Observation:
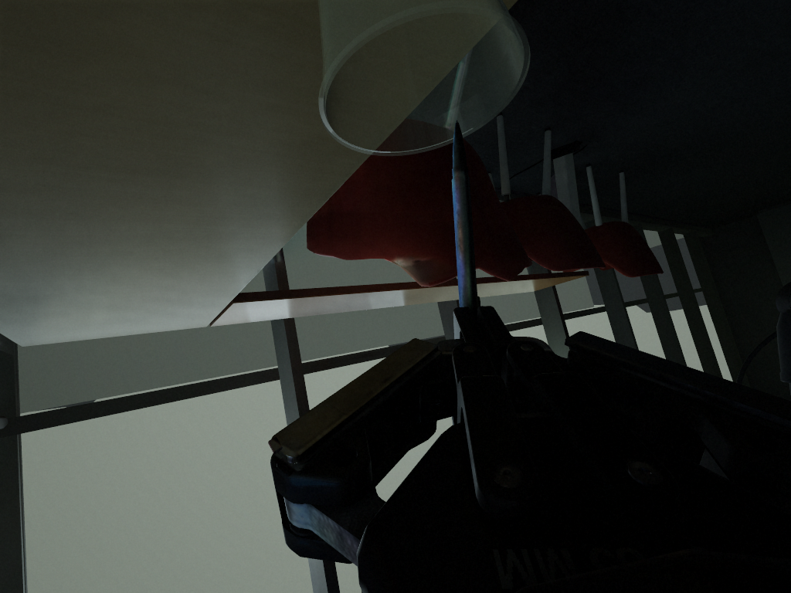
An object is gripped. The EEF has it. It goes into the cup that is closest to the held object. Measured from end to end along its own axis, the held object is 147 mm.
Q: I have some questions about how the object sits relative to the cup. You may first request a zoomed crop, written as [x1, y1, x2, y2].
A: [160, 0, 600, 440]
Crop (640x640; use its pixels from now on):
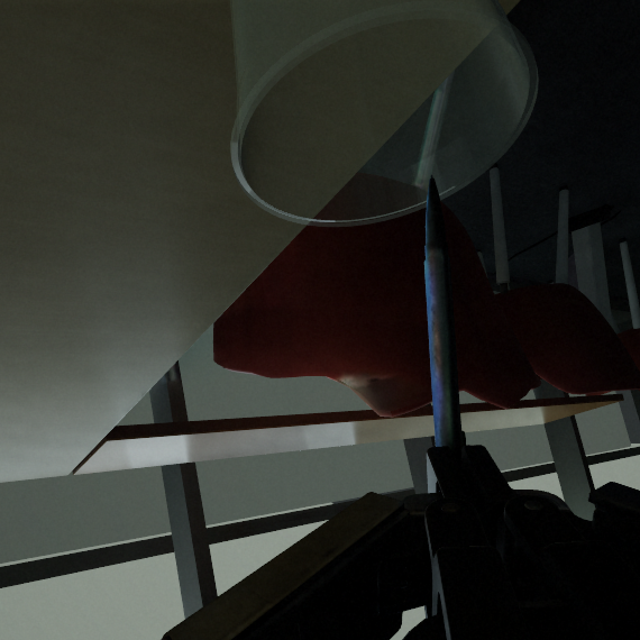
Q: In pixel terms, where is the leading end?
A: [431, 175]
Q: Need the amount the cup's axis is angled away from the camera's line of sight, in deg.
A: 55.1°
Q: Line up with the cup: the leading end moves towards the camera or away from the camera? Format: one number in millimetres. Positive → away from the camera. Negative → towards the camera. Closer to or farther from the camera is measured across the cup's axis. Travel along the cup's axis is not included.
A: -21.3
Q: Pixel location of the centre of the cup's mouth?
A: [383, 145]
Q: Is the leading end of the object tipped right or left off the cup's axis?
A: right
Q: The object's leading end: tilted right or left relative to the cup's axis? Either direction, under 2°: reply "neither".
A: right
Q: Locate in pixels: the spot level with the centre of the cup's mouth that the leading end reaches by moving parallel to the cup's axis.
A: [430, 169]
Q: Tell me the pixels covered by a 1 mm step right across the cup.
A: 3.2
